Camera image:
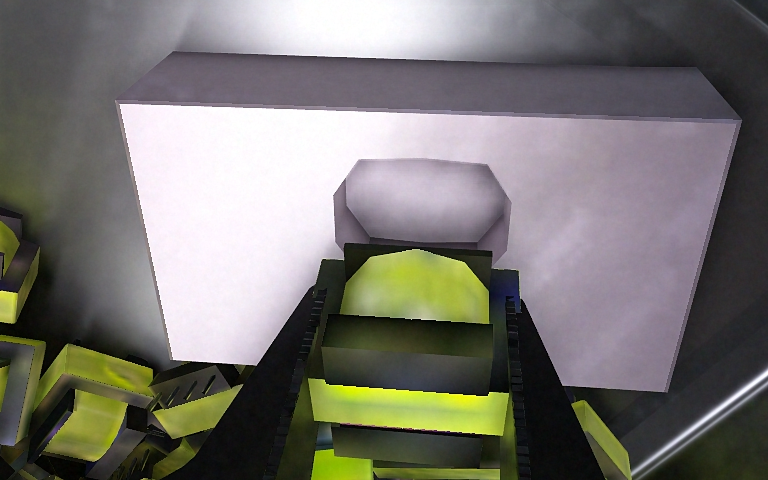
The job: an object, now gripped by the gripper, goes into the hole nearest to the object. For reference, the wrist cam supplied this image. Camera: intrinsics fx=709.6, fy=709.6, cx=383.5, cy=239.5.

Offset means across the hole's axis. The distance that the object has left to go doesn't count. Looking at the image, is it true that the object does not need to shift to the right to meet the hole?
Yes
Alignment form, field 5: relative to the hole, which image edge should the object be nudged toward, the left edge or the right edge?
Left edge
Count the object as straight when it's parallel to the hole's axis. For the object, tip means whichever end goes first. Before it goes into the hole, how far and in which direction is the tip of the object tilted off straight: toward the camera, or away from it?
9° toward the camera
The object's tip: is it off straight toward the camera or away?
Toward, by 9°.
